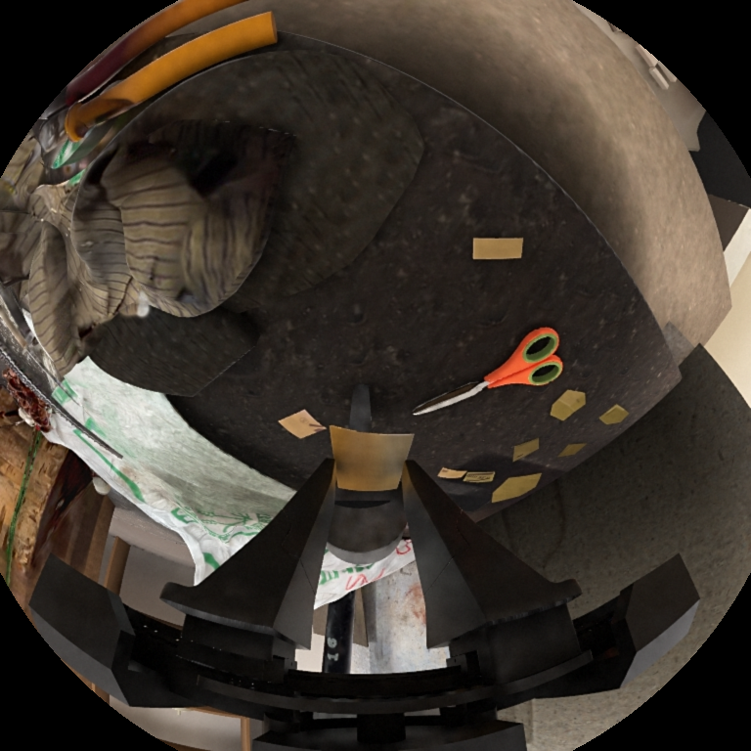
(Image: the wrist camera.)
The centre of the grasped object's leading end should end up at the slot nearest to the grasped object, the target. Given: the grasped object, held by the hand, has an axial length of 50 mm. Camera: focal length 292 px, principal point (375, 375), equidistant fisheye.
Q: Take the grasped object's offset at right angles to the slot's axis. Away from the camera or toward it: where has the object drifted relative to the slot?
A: Away from it
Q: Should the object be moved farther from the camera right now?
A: No
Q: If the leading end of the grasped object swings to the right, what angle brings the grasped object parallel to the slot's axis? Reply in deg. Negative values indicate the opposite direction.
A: 0
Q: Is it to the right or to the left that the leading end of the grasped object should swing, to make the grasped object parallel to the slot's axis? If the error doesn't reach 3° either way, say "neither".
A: neither
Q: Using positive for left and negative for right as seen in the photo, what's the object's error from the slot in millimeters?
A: -4.5 mm
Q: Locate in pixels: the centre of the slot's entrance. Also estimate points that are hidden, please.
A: (359, 504)
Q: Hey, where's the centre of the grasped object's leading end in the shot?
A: (367, 489)
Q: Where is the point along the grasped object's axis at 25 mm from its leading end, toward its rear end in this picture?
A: (367, 464)
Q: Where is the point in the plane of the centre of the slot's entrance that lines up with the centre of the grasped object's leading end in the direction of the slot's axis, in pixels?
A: (368, 497)
